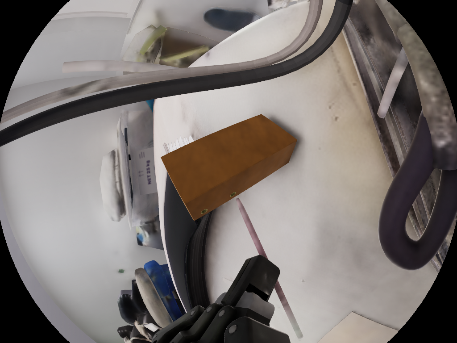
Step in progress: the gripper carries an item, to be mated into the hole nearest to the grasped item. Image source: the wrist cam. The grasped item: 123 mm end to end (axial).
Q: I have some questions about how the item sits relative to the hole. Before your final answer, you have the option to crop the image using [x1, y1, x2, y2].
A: [200, 150, 300, 250]
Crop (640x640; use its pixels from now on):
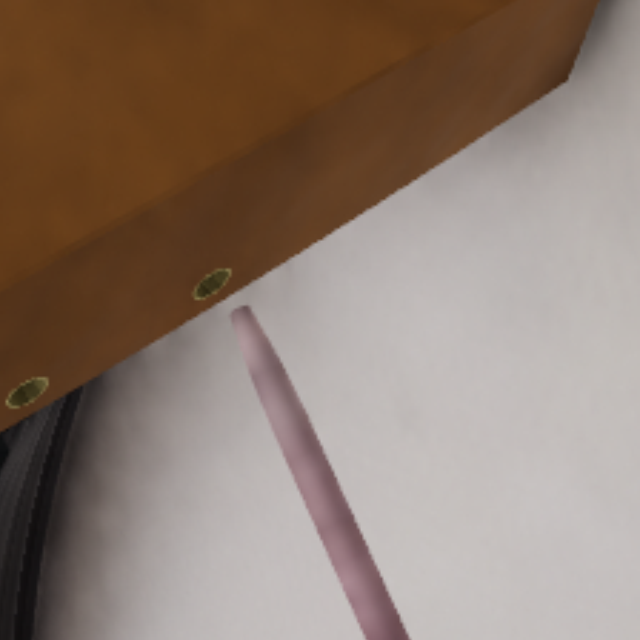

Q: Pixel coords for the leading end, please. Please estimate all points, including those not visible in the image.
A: (239, 310)

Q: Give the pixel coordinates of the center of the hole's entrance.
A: (211, 284)

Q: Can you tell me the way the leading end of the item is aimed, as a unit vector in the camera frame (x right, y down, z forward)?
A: [-0.37, -0.81, 0.46]

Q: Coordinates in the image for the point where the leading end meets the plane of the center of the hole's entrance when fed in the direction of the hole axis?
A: (215, 280)

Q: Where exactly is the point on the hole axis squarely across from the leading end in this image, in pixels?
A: (236, 314)

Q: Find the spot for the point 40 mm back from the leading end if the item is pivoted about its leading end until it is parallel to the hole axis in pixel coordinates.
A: (459, 577)

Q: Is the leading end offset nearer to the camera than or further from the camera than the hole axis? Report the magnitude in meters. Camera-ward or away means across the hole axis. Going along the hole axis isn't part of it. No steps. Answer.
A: 0.000 m

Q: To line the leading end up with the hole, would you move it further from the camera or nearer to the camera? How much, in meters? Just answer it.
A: 0.000 m

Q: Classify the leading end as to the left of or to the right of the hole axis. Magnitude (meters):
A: right, 0.001 m

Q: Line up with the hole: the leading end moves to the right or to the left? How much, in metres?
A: left, 0.001 m

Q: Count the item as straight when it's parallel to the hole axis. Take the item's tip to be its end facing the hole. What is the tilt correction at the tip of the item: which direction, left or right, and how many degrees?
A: Left, 14°

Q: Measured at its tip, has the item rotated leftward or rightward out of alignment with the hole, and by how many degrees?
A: Rightward, 14°

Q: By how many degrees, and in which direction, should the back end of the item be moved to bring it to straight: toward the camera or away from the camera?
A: 3°, toward the camera
